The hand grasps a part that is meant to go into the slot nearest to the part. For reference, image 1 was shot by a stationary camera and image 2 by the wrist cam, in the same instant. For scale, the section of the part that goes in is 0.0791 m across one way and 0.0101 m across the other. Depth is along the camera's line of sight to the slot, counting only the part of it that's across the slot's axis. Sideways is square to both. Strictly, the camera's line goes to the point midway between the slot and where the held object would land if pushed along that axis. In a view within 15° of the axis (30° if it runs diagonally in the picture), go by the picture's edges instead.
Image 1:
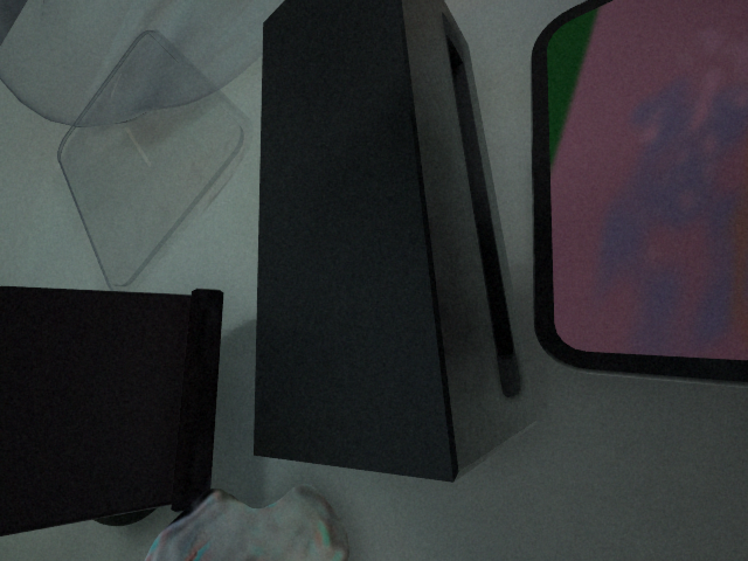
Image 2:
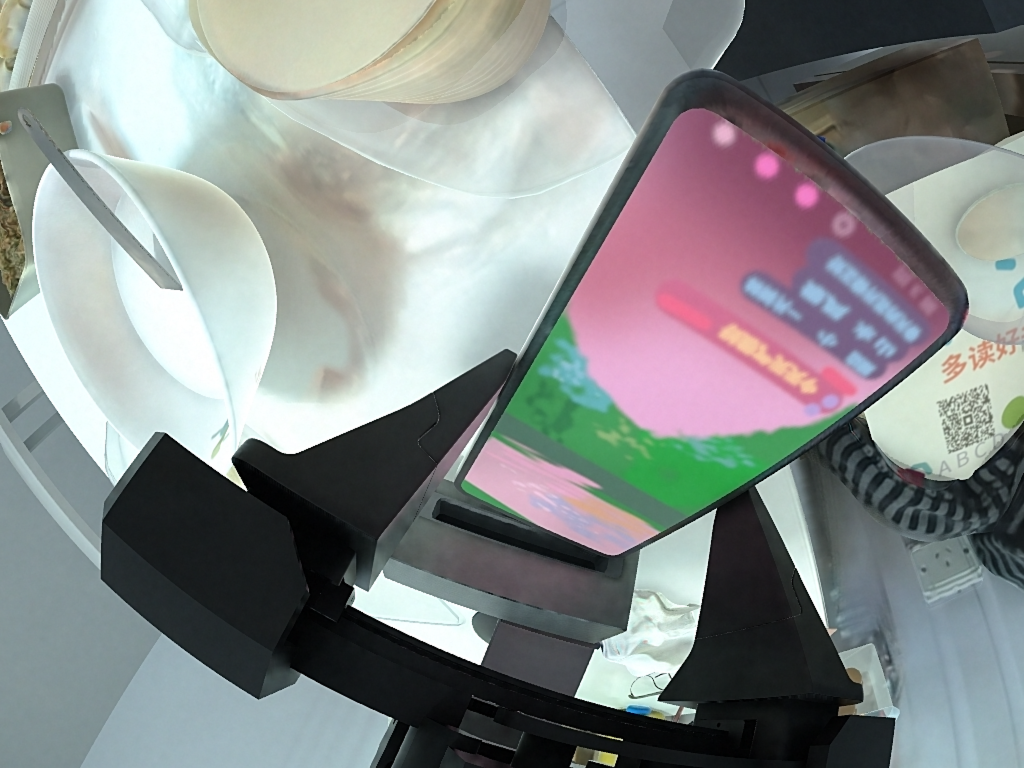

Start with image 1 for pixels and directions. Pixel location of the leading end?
(534,187)

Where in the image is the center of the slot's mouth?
(477,182)

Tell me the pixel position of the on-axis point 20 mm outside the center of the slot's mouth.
(575,144)

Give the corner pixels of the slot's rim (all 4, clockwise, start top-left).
(445,31), (463,61), (515,358), (498,359)

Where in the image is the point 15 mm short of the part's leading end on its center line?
(617,170)

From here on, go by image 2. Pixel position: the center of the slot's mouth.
(522,536)

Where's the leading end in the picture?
(538,519)

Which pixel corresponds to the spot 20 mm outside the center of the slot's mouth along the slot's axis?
(532,519)

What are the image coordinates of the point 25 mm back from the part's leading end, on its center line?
(562,498)

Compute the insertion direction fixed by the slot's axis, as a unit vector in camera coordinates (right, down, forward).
[-0.17, 0.63, 0.76]

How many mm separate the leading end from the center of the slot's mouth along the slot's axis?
10.7 mm

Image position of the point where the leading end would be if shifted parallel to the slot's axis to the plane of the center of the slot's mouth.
(532,528)

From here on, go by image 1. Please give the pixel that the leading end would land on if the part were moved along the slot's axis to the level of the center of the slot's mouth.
(487,203)

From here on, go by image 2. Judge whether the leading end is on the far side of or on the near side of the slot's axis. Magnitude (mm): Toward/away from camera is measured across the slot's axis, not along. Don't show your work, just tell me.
6.0 mm to the far side

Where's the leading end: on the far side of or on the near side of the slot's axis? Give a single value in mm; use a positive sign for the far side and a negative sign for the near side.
6.0

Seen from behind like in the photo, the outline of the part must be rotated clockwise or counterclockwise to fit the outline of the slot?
counterclockwise

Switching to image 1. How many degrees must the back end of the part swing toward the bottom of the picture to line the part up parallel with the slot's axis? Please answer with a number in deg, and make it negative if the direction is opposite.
-7.5

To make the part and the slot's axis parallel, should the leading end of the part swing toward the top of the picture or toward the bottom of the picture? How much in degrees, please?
7.5° down
